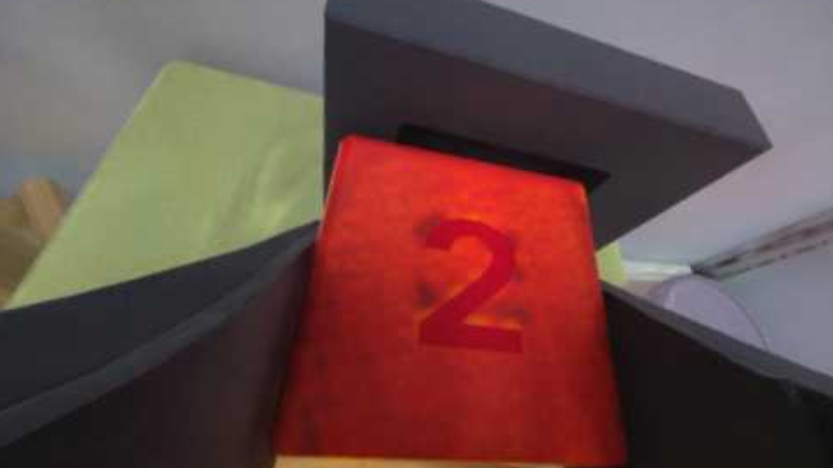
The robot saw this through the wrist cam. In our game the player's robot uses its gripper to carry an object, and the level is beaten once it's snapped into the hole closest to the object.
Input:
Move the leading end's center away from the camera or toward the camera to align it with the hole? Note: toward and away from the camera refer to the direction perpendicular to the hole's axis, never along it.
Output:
away

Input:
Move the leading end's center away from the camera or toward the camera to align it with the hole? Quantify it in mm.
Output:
away, 9 mm

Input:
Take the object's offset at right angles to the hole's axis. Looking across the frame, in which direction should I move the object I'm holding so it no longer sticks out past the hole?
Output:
To the right.

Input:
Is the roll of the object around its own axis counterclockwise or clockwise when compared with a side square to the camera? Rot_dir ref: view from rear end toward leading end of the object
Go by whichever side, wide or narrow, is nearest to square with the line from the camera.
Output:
clockwise
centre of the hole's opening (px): (472, 208)
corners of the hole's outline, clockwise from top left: (400, 121), (614, 173), (513, 257), (370, 233)
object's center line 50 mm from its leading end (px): (431, 388)

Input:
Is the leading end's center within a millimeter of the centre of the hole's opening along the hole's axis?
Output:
no
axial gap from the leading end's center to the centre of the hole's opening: 8 mm
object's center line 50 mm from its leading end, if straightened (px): (435, 388)
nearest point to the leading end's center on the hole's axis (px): (473, 228)
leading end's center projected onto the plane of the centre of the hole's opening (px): (442, 193)
